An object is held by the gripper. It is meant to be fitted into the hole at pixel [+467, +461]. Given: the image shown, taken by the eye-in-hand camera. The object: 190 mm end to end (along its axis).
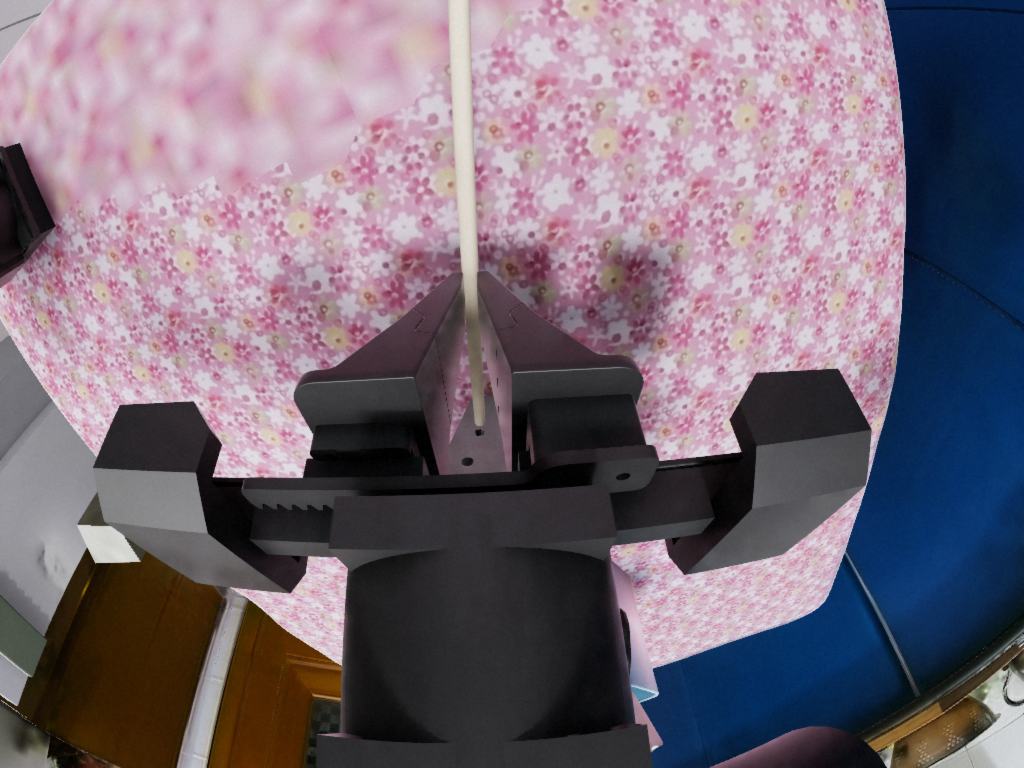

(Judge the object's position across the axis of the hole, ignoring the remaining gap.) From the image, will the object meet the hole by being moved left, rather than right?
Yes
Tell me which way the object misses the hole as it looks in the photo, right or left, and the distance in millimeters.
Right, 7.2 millimeters
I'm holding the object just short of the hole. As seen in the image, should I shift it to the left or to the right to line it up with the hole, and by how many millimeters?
To the left, 7.2 mm
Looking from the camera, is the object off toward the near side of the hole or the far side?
Far side
